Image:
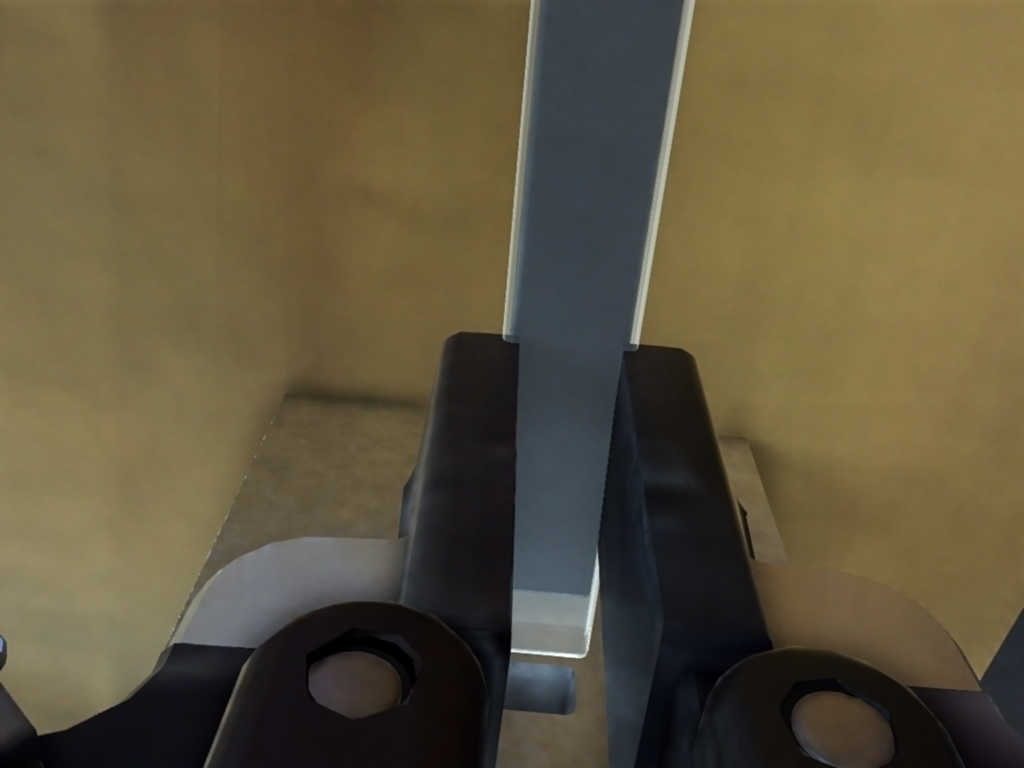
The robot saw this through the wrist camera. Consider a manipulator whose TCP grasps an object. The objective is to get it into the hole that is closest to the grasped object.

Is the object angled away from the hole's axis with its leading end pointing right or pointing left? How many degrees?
Right, 1°
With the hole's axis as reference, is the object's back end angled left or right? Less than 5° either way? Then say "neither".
neither
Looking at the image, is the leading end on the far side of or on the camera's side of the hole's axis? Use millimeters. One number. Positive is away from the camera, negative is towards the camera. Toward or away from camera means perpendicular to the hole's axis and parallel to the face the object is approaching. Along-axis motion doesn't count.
-4
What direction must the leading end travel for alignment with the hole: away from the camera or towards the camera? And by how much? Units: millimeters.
Away, 4 mm
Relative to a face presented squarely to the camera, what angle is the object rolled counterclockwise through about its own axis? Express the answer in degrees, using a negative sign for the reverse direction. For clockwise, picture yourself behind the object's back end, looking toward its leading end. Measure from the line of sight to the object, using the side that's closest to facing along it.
4
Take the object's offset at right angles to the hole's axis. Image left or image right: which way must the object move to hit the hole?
Image left
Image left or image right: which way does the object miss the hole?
Image right
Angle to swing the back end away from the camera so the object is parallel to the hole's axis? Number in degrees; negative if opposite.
-1
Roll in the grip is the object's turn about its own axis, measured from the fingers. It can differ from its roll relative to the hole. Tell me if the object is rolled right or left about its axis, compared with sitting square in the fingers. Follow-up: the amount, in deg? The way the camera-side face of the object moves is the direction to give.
Left, 1°
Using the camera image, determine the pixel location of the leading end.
(532, 642)
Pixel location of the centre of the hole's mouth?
(511, 684)
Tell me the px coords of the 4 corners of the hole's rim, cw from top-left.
(449, 655), (575, 666), (576, 716), (443, 704)
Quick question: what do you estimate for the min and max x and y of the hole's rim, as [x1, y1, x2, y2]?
[443, 655, 576, 716]
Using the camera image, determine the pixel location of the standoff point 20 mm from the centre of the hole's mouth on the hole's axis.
(529, 549)
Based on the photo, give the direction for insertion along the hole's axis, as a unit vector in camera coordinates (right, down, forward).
[-0.09, 0.86, 0.50]
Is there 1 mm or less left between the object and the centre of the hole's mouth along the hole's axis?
No
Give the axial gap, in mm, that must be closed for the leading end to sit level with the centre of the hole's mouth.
11 mm
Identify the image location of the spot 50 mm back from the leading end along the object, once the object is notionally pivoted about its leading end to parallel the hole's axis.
(598, 180)
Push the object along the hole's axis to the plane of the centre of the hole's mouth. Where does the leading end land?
(521, 714)
